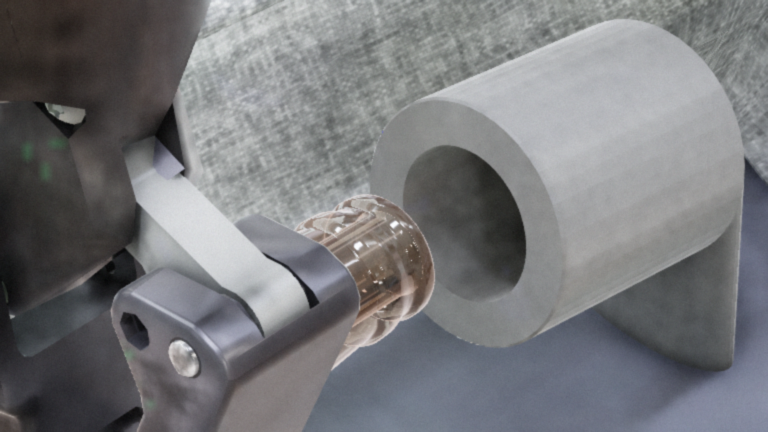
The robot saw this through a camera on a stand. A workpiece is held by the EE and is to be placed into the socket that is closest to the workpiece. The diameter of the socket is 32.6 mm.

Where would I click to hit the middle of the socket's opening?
[463, 224]
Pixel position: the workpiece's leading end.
[389, 252]
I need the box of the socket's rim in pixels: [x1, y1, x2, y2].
[403, 145, 526, 302]
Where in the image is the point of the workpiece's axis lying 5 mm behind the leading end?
[371, 262]
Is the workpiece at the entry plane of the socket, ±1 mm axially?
No
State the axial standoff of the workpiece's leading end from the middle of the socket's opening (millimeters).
17.8
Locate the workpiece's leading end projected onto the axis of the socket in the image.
[401, 253]
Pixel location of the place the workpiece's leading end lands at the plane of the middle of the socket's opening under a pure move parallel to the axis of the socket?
[451, 222]
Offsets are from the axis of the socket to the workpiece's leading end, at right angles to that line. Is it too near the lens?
No
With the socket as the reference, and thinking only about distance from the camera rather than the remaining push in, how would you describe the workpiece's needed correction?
Closer to the camera
